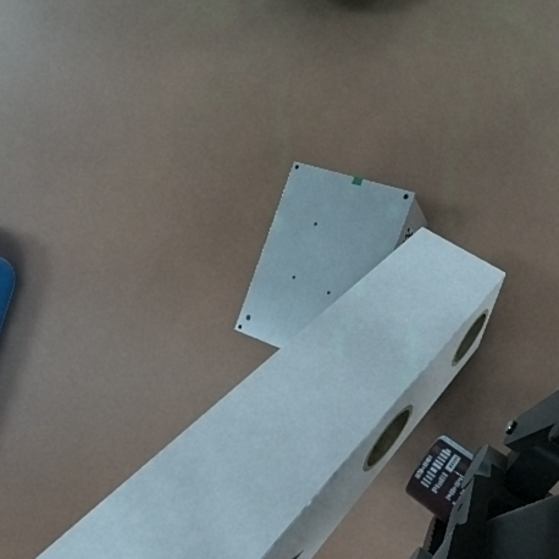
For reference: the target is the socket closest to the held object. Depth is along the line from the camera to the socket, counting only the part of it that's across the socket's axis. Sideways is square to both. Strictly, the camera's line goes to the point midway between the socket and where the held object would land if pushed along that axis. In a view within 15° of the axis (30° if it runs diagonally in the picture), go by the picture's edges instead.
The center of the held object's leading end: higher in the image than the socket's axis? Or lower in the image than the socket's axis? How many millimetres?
Higher, 0.2 mm
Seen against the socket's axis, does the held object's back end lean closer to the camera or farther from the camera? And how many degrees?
Closer, 0.7 degrees
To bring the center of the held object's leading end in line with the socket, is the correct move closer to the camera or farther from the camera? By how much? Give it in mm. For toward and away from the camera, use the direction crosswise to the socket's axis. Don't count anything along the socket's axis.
Unclear from this view: probably between 0.0 mm and 13.0 mm farther. I'd look again from closer, or from another side.
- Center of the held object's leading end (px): [423, 462]
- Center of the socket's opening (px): [389, 437]
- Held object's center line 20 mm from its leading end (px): [458, 487]
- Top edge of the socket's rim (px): [409, 410]
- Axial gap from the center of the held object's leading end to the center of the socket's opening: 21.6 mm
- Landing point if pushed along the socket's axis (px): [388, 436]
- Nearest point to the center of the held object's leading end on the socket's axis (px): [424, 463]
